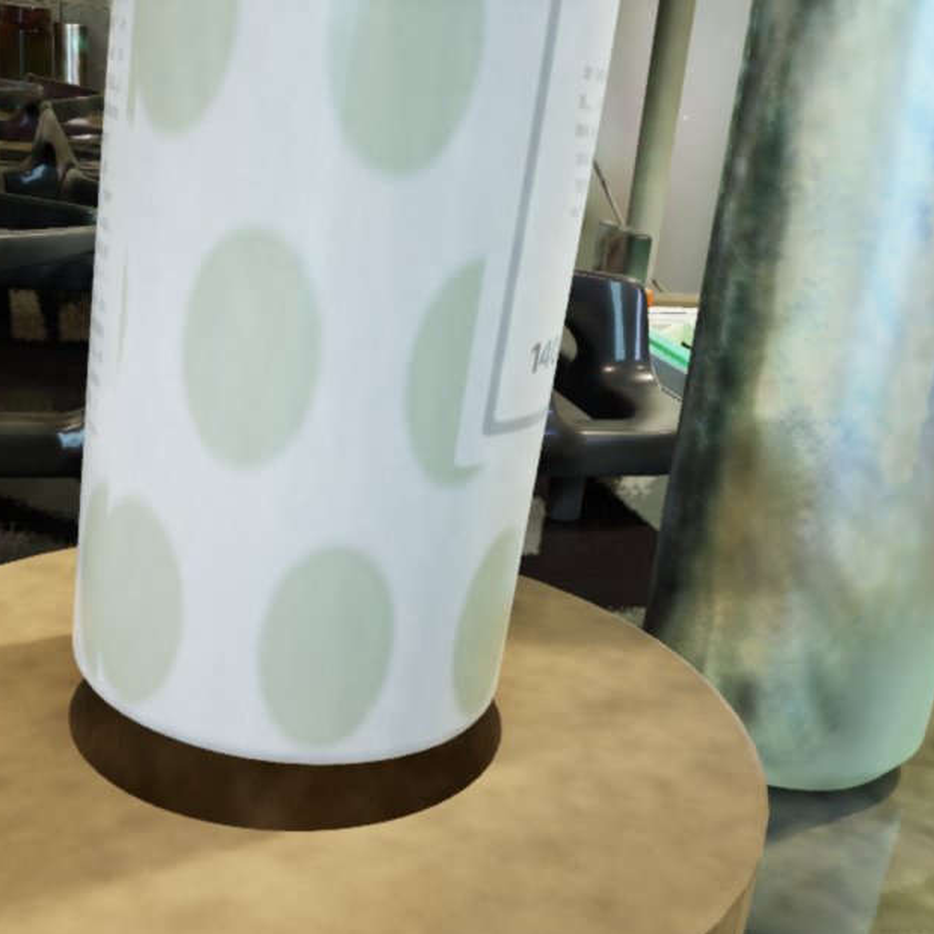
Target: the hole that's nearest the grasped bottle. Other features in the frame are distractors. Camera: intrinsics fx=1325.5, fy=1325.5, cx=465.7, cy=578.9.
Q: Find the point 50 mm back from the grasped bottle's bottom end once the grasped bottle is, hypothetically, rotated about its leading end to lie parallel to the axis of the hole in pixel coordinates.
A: [310, 270]
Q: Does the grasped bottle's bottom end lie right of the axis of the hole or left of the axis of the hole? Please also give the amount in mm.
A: Left, 0.6 mm
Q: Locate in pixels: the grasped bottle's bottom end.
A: [288, 667]
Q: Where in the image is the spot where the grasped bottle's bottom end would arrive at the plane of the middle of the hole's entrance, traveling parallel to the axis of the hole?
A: [286, 695]
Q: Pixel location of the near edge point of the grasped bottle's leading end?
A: [282, 772]
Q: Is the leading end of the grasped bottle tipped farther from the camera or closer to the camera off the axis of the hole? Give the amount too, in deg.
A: Closer, 2°
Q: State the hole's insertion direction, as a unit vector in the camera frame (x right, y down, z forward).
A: [-0.10, 0.91, 0.40]
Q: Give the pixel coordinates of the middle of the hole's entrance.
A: [290, 708]
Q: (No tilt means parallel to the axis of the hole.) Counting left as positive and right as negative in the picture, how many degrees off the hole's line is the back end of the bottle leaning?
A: -3°
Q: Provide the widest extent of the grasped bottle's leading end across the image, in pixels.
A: 416 px
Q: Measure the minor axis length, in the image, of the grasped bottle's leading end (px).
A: 182 px
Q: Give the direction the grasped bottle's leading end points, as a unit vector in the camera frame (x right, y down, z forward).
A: [-0.16, 0.92, 0.36]
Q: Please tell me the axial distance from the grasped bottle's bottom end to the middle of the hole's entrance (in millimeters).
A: 4.1 mm
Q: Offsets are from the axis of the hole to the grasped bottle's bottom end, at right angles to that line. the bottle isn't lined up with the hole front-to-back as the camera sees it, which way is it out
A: back, away from the camera
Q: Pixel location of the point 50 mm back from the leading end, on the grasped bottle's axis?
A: [336, 271]
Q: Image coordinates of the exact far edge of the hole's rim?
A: [295, 616]
